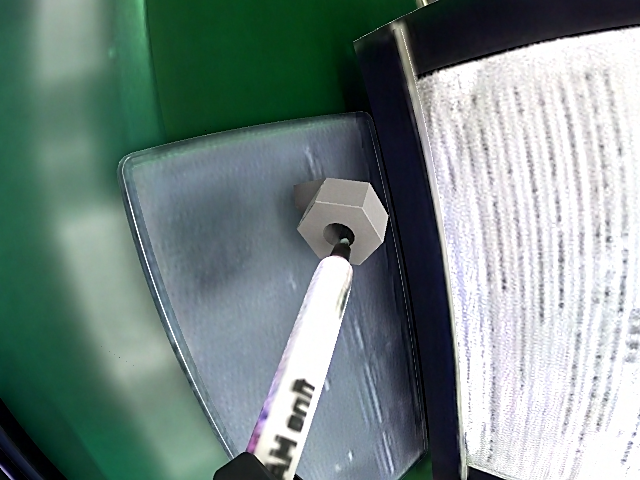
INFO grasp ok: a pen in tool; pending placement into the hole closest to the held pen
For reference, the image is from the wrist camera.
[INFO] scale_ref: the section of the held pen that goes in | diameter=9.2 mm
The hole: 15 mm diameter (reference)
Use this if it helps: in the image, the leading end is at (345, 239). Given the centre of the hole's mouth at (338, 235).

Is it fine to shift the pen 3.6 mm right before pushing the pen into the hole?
No. That move goes the wrong way. Shift the pen 3.6 mm left. Then push it straight in.
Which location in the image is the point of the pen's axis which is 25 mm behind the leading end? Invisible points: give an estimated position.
(332, 279)
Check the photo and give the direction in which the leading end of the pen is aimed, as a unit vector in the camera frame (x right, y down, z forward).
[0.27, -0.67, 0.70]
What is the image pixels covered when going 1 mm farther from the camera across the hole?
1.5
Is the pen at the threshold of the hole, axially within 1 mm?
Yes
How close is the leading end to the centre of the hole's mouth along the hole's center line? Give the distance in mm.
0.1 mm
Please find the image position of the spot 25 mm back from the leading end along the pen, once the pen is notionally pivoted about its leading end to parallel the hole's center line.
(332, 279)
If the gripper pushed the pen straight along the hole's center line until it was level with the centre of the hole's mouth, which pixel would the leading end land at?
(345, 239)
